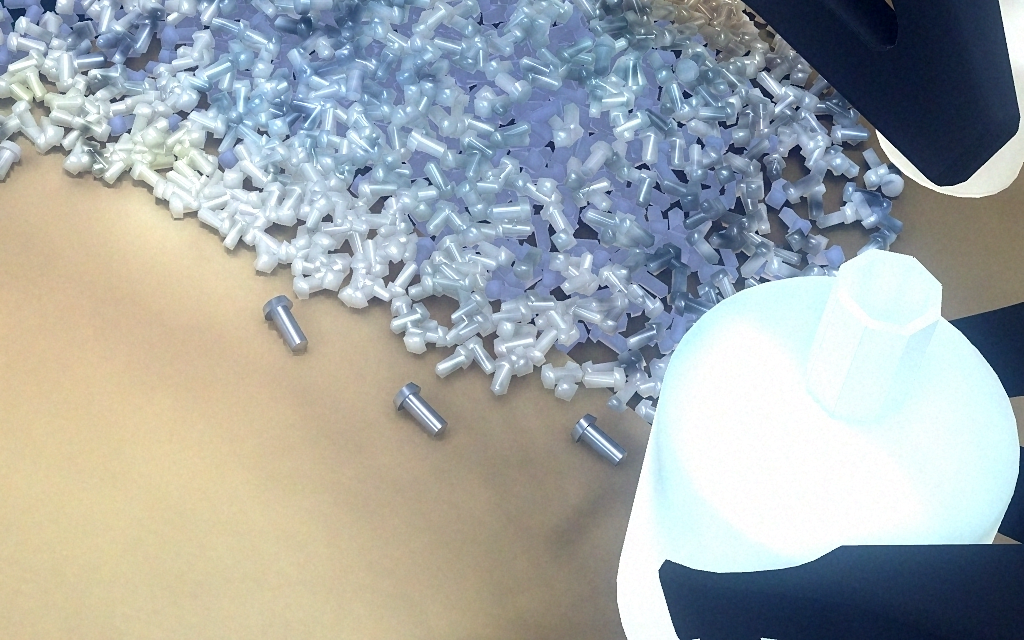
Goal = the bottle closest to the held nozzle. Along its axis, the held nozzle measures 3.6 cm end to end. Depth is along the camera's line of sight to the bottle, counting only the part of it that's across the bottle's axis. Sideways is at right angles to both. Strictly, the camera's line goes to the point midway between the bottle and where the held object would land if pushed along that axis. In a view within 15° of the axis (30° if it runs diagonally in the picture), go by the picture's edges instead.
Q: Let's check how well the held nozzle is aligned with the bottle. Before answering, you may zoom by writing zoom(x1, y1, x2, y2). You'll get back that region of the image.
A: zoom(464, 0, 1024, 560)
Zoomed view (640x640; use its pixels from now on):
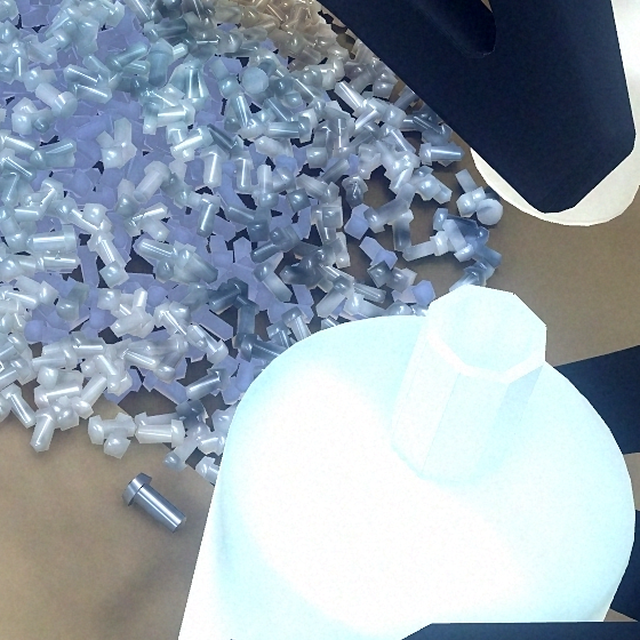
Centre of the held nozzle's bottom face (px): (553, 161)
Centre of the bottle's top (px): (487, 332)
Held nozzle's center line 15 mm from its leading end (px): (606, 51)
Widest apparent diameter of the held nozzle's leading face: 176 px
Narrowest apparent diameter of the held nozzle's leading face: 114 px
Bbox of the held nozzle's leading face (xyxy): [470, 99, 636, 225]
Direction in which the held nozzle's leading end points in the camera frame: [-0.22, 0.64, 0.74]
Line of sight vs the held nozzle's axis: 49.5°
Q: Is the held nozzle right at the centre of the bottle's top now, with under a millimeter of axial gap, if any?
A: No
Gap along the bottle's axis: 21.5 mm
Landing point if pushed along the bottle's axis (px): (501, 299)
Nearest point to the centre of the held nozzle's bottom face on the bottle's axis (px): (538, 194)
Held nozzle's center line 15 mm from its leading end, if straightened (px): (593, 55)
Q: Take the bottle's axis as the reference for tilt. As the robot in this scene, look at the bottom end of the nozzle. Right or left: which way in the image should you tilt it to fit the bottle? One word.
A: right
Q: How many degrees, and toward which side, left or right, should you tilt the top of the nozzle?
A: 4.1 degrees, left
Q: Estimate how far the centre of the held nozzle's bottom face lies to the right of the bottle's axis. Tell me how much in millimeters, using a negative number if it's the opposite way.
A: 0.2
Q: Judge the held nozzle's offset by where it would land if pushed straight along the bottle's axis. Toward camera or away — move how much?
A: 5.0 mm toward the camera.
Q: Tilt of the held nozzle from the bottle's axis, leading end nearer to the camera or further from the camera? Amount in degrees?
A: 4.5° nearer
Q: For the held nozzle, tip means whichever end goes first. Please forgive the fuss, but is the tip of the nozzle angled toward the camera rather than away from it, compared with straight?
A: Yes
